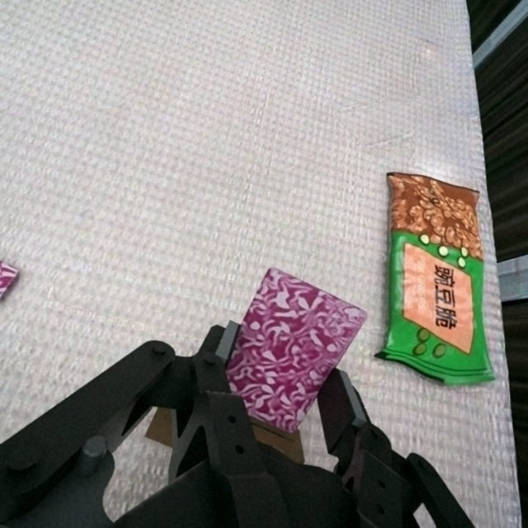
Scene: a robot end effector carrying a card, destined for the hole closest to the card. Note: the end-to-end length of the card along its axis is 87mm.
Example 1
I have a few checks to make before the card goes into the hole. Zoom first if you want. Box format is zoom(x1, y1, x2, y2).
zoom(110, 220, 380, 490)
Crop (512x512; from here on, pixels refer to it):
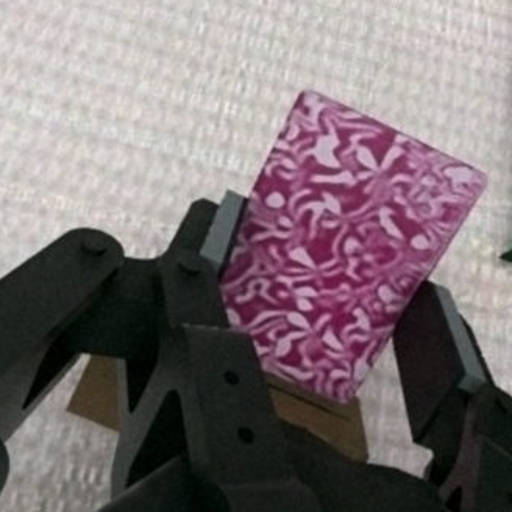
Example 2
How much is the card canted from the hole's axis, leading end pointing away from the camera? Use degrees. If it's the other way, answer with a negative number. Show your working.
Leading end at (264, 371)
50 mm back along its center line: (336, 241)
If it were straight, that would be at (337, 234)
The difference has a component of 5.6 px towards the camera
At about 1.25 px/mm, that's 5.6 / 1.25 = 4.5 mm
Its tail end leans asin(4.5 / 50) = 5° that way, so its leading end points away from the camera
Answer: 5
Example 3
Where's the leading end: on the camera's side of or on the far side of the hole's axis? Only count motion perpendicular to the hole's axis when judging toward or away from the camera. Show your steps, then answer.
Leading end at (264, 371), hole at (246, 374)
Gap along the axis ≈ 2.5 mm
Pushed straight in, it lands at (260, 378)
Its miss has a component of 5.3 px away from the camera
Scale that way ≈ 2.12 px/mm
Offset = 5.3 / 2.12 = 2.5 mm
Answer: far side
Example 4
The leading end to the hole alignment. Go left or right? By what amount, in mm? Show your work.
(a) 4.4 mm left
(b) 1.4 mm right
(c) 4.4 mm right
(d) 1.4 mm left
Leading end at (264, 371), hole at (246, 374)
Gap along the axis ≈ 2.5 mm
Pushed straight in, it lands at (260, 378)
Its miss has a component of 14.6 px right
Scale that way ≈ 3.33 px/mm
Offset = 14.6 / 3.33 = 4.4 mm
Answer: a
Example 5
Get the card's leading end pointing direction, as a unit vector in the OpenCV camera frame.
[-0.43, 0.87, 0.24]
